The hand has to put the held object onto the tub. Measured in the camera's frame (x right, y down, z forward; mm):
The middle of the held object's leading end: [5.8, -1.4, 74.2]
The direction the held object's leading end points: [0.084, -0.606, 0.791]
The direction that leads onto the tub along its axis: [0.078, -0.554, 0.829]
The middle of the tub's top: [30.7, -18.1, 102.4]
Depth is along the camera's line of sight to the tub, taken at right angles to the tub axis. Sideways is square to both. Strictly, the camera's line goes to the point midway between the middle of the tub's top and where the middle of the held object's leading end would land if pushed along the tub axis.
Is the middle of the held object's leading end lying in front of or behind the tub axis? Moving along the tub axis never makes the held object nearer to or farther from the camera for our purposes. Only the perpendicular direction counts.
In front

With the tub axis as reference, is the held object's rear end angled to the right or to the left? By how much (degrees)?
Left, 1 deg

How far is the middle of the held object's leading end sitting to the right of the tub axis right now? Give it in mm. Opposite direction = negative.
-20.8

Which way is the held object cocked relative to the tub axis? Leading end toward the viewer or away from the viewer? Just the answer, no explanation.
Toward
